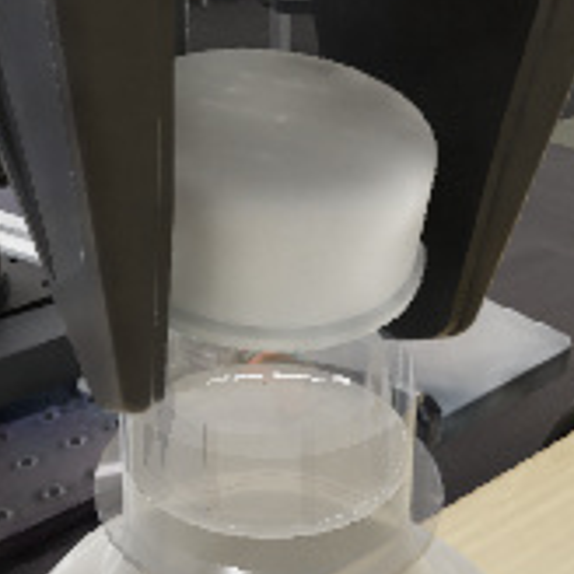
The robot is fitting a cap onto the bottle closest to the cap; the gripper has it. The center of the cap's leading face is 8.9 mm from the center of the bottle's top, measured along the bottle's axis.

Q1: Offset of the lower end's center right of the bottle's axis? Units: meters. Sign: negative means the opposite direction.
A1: -0.0008

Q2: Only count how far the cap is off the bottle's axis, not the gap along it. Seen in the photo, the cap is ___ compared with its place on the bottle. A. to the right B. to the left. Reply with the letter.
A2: B

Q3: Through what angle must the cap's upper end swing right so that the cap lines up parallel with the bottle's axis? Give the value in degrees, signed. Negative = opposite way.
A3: -6

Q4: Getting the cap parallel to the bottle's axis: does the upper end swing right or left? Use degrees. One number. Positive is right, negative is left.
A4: -6

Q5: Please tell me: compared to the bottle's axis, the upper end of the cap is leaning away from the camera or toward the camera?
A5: toward

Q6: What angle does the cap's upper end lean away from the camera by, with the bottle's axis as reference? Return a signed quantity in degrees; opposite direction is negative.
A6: -13

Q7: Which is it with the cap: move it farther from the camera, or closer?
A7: Move it closer to the camera, 6.0 mm.

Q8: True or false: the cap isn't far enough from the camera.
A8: False

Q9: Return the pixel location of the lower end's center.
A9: (255, 238)

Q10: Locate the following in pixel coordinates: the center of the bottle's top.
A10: (265, 363)

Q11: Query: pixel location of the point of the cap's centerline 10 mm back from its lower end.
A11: (268, 139)

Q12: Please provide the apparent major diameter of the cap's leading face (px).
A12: 334

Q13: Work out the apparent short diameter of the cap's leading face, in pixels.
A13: 197

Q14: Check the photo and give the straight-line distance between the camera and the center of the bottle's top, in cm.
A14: 7.9 cm

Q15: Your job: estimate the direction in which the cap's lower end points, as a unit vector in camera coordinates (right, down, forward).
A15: [-0.06, 0.81, 0.58]

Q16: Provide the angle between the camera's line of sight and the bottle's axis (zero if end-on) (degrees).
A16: 59

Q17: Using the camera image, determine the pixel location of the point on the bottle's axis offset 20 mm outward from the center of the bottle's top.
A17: (264, 137)

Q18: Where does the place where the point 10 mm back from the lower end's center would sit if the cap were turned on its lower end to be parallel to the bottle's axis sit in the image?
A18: (254, 128)

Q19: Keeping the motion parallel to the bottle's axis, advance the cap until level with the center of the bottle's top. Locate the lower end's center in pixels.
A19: (255, 328)
